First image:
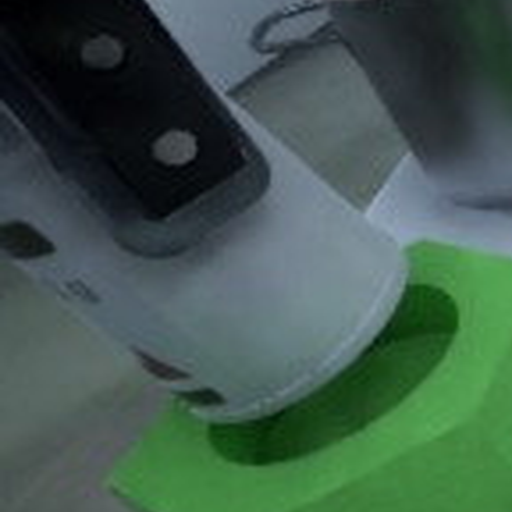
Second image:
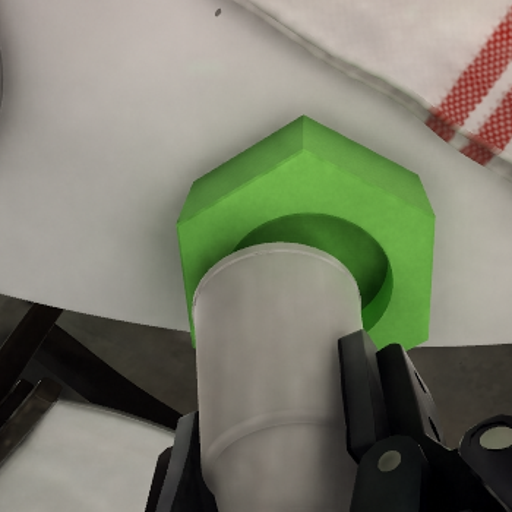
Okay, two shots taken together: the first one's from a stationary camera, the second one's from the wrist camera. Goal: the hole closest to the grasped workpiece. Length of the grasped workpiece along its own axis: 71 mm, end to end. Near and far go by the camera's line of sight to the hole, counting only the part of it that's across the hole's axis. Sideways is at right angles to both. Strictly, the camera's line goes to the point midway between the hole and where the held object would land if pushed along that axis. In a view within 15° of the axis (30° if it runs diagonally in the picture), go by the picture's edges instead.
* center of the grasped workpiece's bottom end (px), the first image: [299, 323]
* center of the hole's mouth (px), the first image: [336, 366]
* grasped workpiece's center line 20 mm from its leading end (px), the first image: [217, 247]
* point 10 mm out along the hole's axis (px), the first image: [304, 324]
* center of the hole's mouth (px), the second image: [308, 286]
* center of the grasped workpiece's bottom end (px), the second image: [277, 307]
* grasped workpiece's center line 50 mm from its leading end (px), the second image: [287, 454]
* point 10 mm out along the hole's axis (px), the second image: [308, 304]
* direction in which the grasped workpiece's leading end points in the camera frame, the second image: [-0.10, -0.56, 0.82]
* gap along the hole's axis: 6.5 mm
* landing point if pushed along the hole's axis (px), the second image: [278, 295]
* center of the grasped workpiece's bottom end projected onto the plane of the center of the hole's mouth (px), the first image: [320, 349]
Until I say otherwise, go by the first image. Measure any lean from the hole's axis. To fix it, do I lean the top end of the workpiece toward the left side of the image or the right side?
Right side
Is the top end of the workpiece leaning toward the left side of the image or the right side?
Left side
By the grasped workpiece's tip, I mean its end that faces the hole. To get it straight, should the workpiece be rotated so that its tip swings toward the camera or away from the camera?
Toward the camera
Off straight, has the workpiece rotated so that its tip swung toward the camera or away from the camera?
Away from the camera
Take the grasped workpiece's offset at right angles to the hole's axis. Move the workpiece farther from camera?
No
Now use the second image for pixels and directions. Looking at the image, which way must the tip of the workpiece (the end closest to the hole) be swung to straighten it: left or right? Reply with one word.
right
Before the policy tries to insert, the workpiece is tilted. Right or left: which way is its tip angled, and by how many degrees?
Left, 5 degrees
